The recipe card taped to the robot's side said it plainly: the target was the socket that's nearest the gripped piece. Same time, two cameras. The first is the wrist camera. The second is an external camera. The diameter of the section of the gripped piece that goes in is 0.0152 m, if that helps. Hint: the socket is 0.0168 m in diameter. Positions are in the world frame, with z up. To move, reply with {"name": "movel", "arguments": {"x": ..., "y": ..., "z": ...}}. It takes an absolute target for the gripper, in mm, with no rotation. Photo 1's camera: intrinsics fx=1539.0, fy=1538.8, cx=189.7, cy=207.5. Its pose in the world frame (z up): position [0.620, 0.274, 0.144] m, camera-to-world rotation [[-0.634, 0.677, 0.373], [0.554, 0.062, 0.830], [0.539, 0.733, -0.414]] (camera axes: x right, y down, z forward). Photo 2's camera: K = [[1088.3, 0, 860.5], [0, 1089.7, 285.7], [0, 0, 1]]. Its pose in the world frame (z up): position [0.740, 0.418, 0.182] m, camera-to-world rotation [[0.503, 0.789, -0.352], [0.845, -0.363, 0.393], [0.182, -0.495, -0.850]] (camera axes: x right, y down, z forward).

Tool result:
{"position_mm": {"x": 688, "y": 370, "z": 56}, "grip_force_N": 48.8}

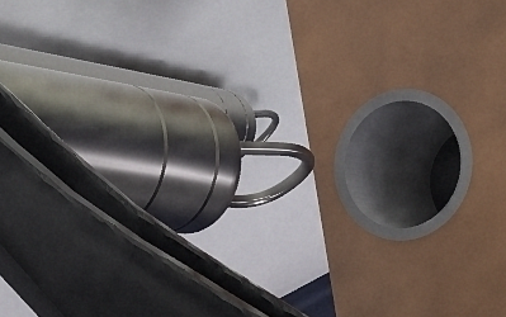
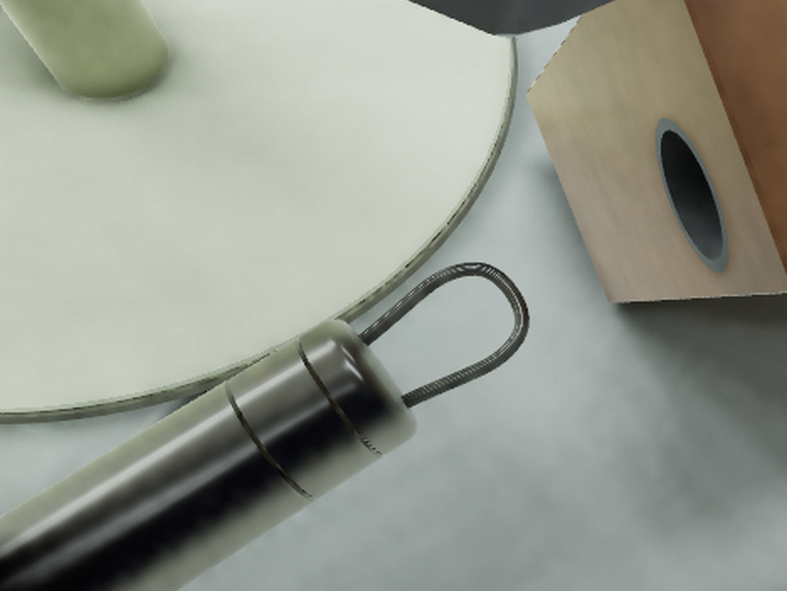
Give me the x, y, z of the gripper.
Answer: {"x": 688, "y": 370, "z": 56}
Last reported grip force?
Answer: 48.8 N
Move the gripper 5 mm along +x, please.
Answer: {"name": "movel", "arguments": {"x": 693, "y": 370, "z": 56}}
